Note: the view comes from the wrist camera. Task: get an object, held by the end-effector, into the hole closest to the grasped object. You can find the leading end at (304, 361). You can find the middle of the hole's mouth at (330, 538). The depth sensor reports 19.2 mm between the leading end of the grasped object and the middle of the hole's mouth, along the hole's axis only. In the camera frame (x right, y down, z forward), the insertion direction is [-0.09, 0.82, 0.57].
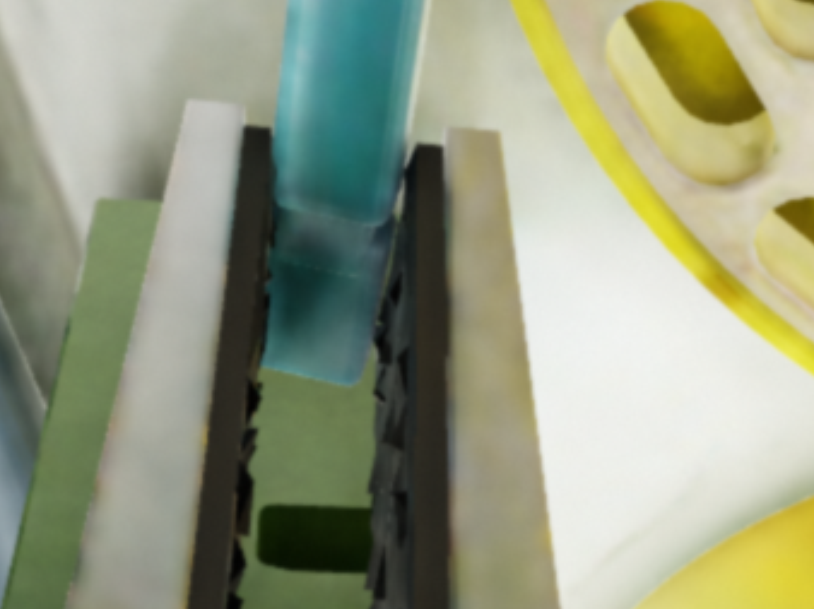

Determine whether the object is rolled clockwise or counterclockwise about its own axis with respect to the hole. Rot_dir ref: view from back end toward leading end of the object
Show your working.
Across its leading end, its midline runs from (245, 347) to (364, 375)
Matched to the hole, that would run from (243, 355) to (366, 367)
So it's rolled about 13° clockwise
So: Clockwise

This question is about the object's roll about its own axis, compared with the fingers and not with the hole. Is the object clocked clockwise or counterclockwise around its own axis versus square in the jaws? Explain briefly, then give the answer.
Across its leading end, its midline runs from (245, 347) to (364, 375)
Square in the fingers, that would run from (243, 355) to (366, 367)
So it's rolled about 12° clockwise
So: Clockwise

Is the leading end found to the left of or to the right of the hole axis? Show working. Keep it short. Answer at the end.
Leading end at (304, 361), hole at (330, 538)
Gap along the axis ≈ 19.2 mm
Pushed straight in, it lands at (295, 538)
Its miss has a component of 34.8 px left
Scale that way ≈ 12.01 px/mm
Offset = 34.8 / 12.01 = 2.9 mm
So: Left

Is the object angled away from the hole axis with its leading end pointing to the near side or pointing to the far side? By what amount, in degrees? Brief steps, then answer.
If it were straight, the object would be seen about 50° from end-on
It's seen about 51° from end-on
Its back end leans 51 - 50 = 1° to the far side, so its leading end points to the near side
So: Near side, 1 deg
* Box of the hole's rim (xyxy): [255, 504, 402, 573]
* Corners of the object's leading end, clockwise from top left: (254, 328), (371, 356), (357, 395), (236, 366)
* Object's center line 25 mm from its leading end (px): (342, 82)
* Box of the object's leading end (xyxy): [236, 328, 371, 395]
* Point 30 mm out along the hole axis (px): (350, 249)
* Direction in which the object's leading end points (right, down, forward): [-0.16, 0.82, 0.55]
